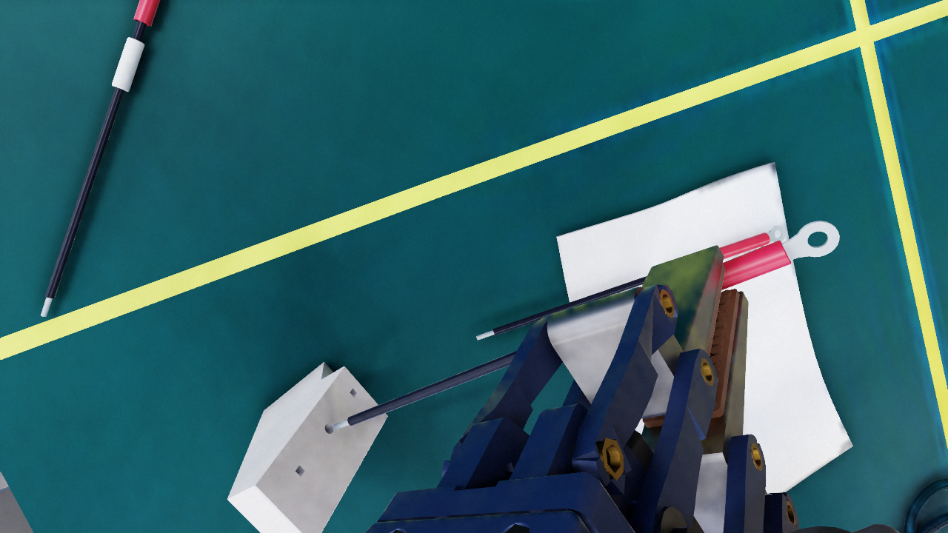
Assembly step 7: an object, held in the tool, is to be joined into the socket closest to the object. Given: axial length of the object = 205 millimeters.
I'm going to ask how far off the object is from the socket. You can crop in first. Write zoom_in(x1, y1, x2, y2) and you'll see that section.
zoom_in(280, 370, 380, 470)
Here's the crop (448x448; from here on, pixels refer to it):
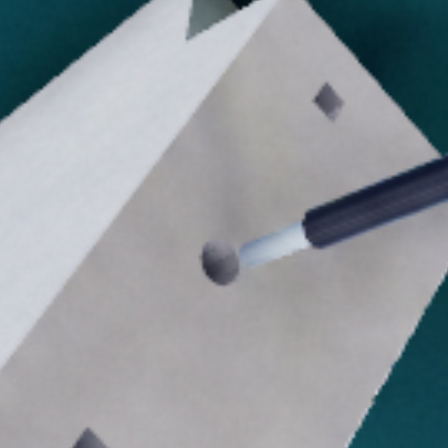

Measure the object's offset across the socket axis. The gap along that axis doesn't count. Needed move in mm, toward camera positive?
1.6 mm

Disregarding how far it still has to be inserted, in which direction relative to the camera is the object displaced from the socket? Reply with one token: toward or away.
away

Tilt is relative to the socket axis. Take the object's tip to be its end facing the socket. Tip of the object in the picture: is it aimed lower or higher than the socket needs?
higher
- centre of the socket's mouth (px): (220, 262)
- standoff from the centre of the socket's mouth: 2.1 mm
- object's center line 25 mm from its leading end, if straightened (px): (422, 165)
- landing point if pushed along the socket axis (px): (233, 263)
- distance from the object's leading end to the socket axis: 1.7 mm
